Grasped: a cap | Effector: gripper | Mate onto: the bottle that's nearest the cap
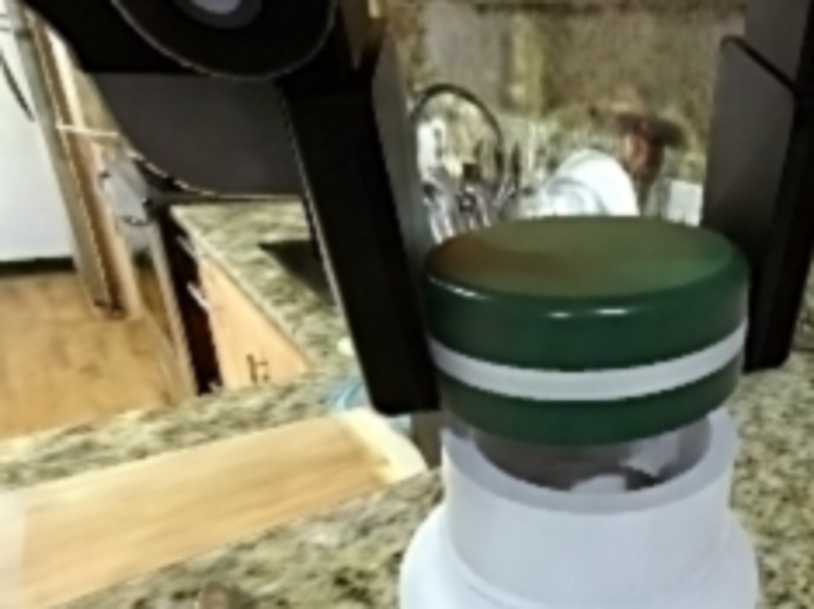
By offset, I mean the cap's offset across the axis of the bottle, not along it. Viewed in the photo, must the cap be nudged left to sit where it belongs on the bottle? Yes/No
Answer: No
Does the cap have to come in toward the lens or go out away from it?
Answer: in
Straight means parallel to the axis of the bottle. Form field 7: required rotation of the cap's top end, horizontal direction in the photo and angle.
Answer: Right, 5°
